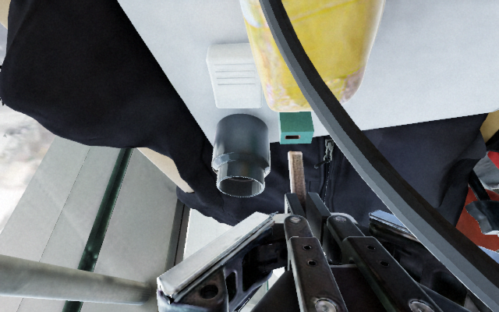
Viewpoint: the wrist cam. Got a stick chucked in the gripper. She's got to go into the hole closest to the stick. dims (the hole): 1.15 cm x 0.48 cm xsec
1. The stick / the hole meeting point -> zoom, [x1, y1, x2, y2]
[240, 110, 340, 210]
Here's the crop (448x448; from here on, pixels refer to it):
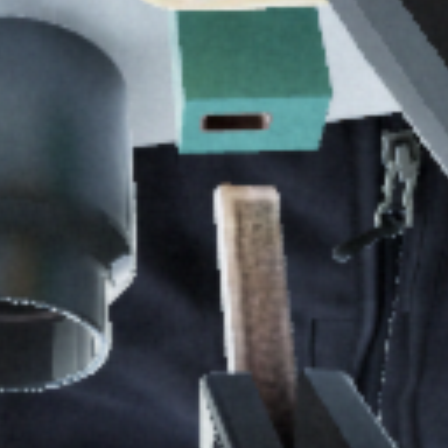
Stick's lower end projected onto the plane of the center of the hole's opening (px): [236, 116]
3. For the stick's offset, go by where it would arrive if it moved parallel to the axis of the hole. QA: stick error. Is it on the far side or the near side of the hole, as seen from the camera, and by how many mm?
Near side, 1.9 mm
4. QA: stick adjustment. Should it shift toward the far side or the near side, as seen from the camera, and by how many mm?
Far side, 1.9 mm
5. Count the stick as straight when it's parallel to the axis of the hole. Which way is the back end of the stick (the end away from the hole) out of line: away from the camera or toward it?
Away from the camera
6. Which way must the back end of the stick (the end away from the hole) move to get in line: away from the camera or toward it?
Toward it
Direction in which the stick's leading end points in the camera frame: [-0.01, -0.91, 0.41]
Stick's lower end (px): [245, 188]
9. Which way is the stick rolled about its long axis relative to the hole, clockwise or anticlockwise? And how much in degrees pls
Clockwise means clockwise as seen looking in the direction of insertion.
Clockwise, 7 deg
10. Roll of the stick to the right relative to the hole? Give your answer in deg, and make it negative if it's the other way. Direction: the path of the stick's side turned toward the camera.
7
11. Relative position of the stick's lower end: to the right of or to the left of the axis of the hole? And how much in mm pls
Right, 0.3 mm
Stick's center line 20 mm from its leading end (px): [254, 297]
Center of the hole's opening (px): [235, 122]
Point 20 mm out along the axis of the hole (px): [246, 214]
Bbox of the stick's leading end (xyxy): [212, 183, 278, 193]
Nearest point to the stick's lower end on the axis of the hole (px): [244, 194]
